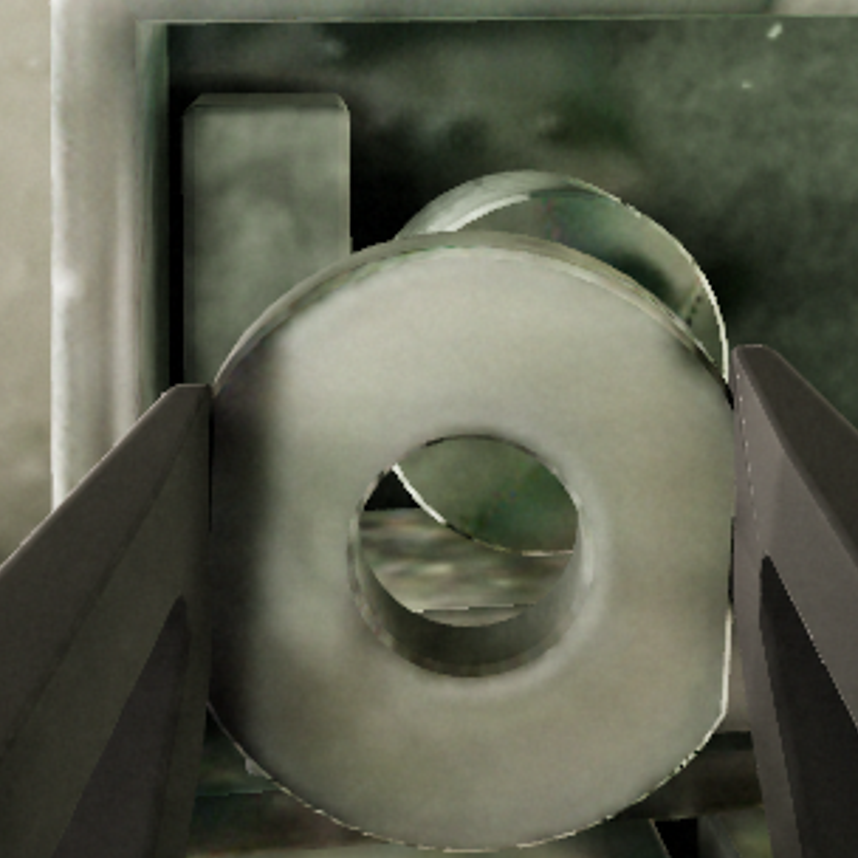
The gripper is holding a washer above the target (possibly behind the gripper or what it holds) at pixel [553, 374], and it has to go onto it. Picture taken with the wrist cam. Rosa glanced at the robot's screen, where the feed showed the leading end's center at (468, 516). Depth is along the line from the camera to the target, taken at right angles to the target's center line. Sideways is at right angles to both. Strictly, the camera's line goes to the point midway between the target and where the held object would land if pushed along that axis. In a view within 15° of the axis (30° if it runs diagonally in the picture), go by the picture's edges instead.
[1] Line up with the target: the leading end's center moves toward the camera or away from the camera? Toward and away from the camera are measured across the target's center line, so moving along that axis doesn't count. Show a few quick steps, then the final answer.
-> Leading end at (468, 516), target at (553, 374)
Gap along the axis ≈ 41.7 mm
Pushed straight on, it lands at (419, 378)
Its miss has a component of 64.5 px toward the camera
Scale that way ≈ 8.98 px/mm
Offset = 64.5 / 8.98 = 7.2 mm
So: Away
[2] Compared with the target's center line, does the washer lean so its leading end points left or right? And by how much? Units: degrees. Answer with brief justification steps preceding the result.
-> Leading end at (468, 516)
10 mm back along its center line: (467, 574)
If it were straight, that would be at (486, 565)
The difference has a component of 20.6 px left
At about 14.07 px/mm, that's 20.6 / 14.07 = 1.5 mm
Its rear end leans asin(1.5 / 10) = 9° that way, so its leading end points right
So: 9° right
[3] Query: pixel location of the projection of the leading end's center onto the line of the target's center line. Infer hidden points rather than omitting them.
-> (651, 508)
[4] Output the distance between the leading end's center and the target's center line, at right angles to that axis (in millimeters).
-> 14.9
